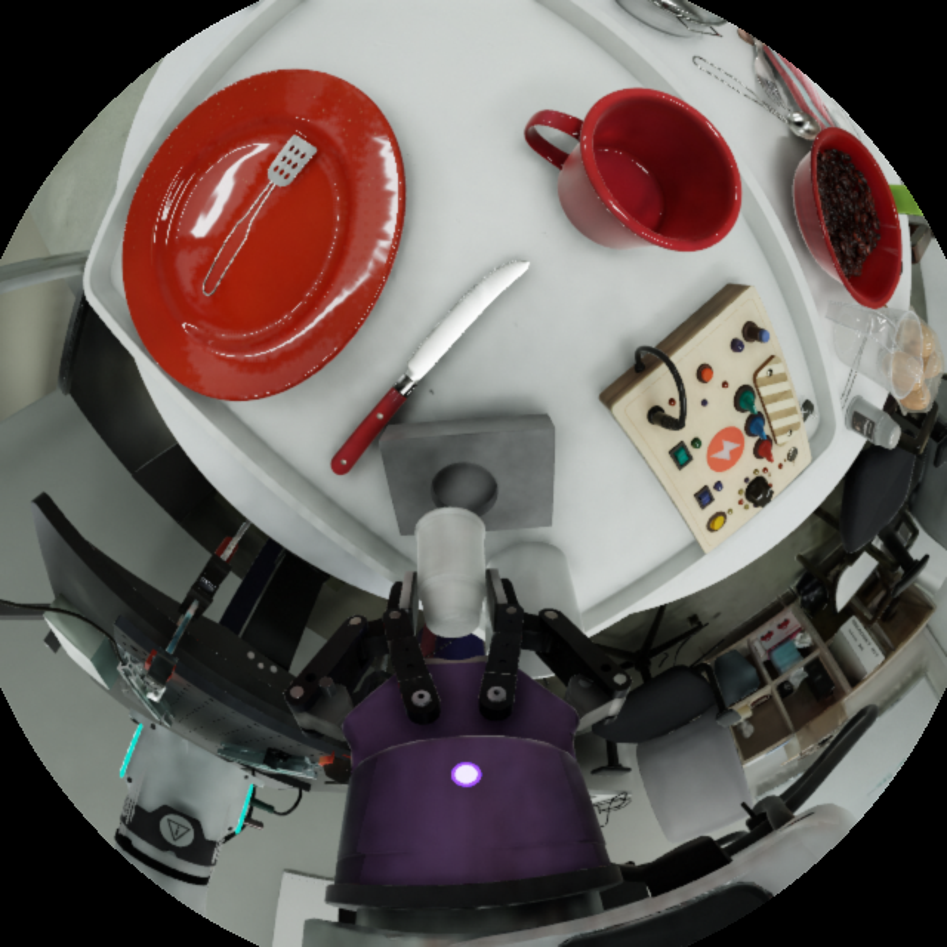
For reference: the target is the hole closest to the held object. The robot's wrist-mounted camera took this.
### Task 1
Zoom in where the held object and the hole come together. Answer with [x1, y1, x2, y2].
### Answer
[340, 400, 620, 680]
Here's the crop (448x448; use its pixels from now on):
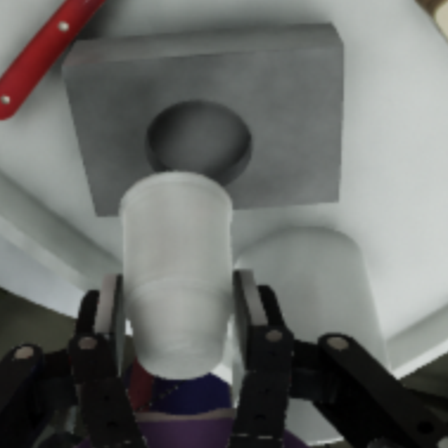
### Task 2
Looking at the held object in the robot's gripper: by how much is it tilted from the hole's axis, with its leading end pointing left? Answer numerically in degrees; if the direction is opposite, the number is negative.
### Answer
+5
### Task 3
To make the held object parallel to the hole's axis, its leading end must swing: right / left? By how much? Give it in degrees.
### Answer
right, 5 deg
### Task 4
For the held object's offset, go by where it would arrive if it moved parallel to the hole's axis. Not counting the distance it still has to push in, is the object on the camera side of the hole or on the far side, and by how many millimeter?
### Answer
On the far side, 9.7 mm.
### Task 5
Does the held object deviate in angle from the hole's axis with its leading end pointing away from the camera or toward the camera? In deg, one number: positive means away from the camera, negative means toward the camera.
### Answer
-8
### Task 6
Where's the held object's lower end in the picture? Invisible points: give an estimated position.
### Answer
x=176, y=211
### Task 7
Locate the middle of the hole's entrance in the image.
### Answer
x=198, y=147
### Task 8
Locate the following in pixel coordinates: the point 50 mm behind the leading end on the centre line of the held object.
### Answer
x=179, y=315
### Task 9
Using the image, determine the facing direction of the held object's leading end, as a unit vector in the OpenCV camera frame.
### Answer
[-0.06, -0.62, 0.79]
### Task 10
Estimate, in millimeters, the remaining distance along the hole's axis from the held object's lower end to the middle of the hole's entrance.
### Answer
33.9 mm
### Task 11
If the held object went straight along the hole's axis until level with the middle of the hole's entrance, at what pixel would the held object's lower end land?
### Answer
x=180, y=164
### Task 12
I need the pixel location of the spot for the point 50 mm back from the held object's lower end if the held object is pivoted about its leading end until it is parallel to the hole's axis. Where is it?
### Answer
x=167, y=302
